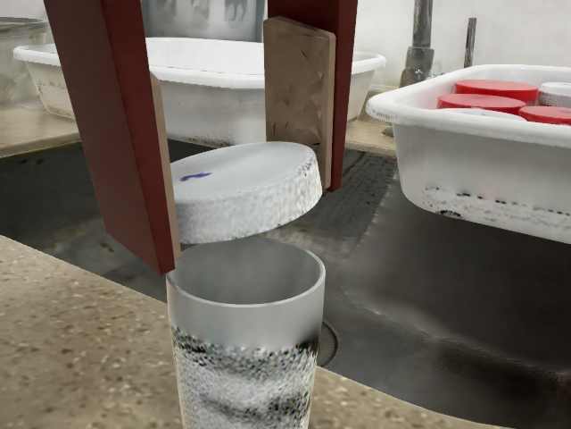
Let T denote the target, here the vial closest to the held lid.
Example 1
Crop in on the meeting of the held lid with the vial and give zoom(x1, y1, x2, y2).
zoom(100, 50, 430, 380)
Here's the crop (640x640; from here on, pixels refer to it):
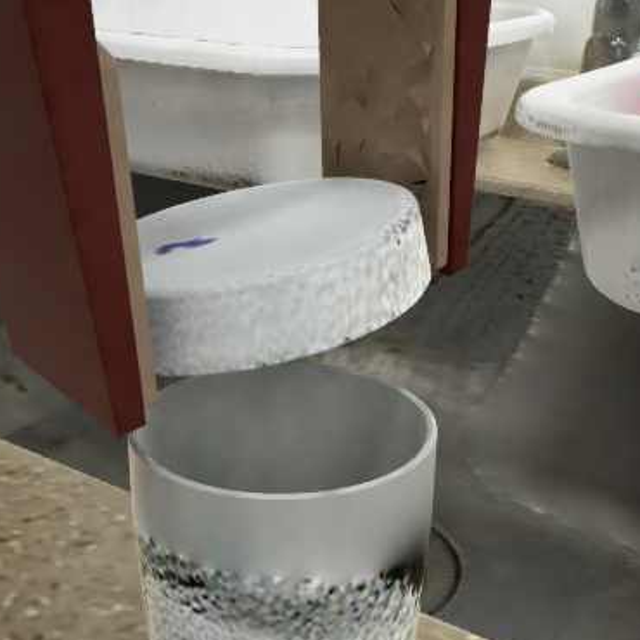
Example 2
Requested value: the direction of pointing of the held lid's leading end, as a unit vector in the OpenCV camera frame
[0.17, 0.92, 0.35]
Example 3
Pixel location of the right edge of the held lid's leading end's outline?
(430, 270)
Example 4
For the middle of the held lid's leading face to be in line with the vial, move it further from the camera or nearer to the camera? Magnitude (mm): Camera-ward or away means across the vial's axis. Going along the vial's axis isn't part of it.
Nearer, 3 mm
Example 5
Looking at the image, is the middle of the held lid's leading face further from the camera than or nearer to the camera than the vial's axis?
Further
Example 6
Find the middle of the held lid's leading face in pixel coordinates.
(261, 302)
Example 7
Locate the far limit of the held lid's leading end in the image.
(263, 252)
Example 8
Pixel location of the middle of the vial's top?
(284, 420)
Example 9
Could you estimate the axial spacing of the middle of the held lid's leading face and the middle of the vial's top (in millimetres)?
15 mm
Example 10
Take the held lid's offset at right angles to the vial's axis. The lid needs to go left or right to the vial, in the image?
Right
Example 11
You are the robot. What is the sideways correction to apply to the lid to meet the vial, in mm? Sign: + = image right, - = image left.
+3 mm
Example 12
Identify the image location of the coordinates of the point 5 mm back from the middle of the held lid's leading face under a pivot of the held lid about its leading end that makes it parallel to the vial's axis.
(261, 264)
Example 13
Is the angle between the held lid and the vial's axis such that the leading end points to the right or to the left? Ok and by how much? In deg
Right, 12°
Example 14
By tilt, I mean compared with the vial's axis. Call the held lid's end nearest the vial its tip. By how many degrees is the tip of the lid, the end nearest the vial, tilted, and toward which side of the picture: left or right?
12° to the right
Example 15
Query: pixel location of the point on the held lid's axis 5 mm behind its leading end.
(253, 264)
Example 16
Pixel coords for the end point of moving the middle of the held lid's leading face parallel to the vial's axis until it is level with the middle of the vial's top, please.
(262, 409)
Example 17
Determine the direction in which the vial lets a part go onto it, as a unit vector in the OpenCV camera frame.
[-0.03, 0.94, 0.35]
